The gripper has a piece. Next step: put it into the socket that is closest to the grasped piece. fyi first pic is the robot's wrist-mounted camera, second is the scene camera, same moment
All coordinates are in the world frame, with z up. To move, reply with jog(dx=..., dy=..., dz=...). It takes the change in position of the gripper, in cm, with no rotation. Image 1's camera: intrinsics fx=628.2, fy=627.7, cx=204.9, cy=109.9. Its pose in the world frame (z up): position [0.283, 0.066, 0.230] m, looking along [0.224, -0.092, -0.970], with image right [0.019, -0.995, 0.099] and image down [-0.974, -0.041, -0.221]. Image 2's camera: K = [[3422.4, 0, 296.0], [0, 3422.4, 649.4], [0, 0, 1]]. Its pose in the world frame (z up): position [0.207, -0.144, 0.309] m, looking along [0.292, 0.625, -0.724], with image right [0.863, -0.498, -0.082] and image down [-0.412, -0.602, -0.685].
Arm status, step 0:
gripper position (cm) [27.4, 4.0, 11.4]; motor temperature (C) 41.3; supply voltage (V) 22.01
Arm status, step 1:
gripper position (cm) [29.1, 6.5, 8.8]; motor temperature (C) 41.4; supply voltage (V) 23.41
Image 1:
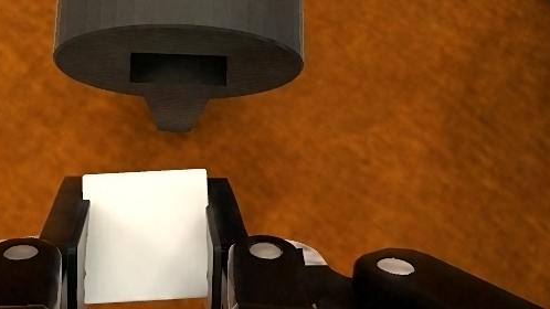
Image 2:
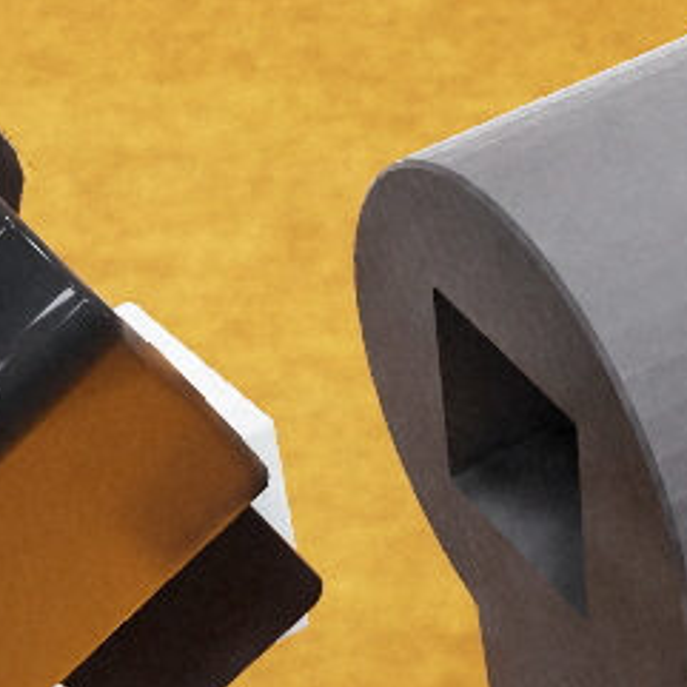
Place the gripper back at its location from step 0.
jog(dx=-1.7, dy=-2.5, dz=2.6)

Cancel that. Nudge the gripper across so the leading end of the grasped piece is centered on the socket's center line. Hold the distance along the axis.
jog(dx=0.0, dy=-0.6, dz=-0.9)
